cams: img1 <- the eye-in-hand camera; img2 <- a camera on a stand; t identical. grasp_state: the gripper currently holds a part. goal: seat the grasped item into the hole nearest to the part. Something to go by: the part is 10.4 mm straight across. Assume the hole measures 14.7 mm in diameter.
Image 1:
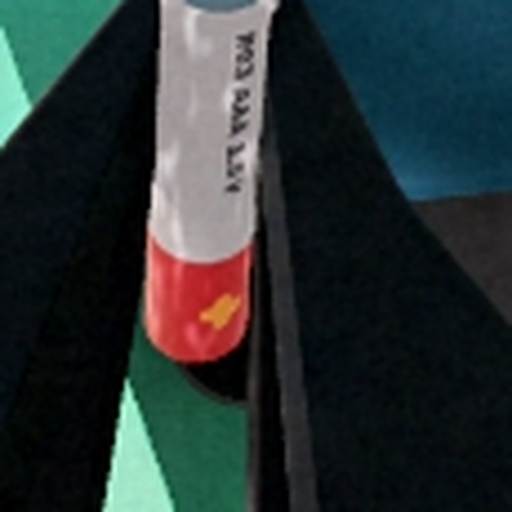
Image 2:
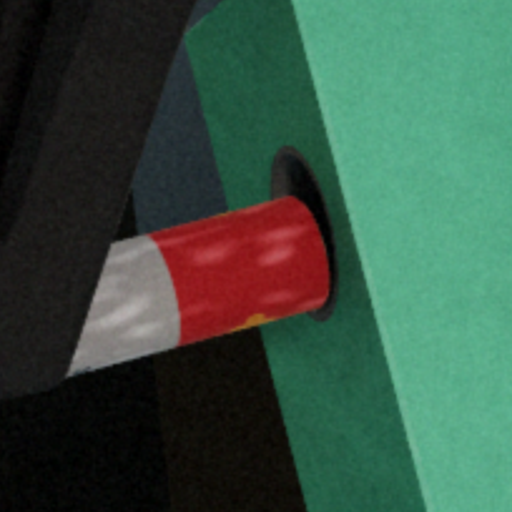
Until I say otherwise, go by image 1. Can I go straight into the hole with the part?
Not yet. Tilt the part's tail end 3 degrees towards the camera, pivoting on its leading end. Move the part 5.4 mm right. Then push it straight in.
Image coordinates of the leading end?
(195, 327)
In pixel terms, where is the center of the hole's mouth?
(248, 332)
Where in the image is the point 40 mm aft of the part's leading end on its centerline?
(216, 18)
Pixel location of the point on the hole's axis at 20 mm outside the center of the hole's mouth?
(258, 200)
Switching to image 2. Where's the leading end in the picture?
(320, 247)
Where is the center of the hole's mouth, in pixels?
(303, 233)
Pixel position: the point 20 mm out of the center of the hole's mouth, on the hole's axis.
(96, 278)
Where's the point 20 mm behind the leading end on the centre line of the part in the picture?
(111, 304)
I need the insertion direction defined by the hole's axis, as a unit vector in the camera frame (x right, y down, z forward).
[0.94, -0.20, 0.26]
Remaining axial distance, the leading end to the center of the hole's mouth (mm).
0.5 mm
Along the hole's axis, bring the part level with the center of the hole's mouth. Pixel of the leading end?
(325, 246)
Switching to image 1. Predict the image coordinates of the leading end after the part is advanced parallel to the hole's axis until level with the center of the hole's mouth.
(195, 330)
